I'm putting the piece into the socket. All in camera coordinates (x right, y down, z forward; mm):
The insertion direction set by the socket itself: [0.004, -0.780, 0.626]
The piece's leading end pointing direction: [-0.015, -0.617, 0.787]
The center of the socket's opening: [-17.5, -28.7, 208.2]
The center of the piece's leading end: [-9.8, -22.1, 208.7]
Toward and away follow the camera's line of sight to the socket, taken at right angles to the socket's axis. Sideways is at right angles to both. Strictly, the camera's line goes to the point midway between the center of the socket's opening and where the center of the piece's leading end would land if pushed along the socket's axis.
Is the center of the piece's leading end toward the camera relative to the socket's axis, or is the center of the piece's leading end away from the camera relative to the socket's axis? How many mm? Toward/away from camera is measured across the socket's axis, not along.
Away, 3.7 mm

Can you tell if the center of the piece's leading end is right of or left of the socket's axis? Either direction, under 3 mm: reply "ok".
Right

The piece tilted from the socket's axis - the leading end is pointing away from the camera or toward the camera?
Away
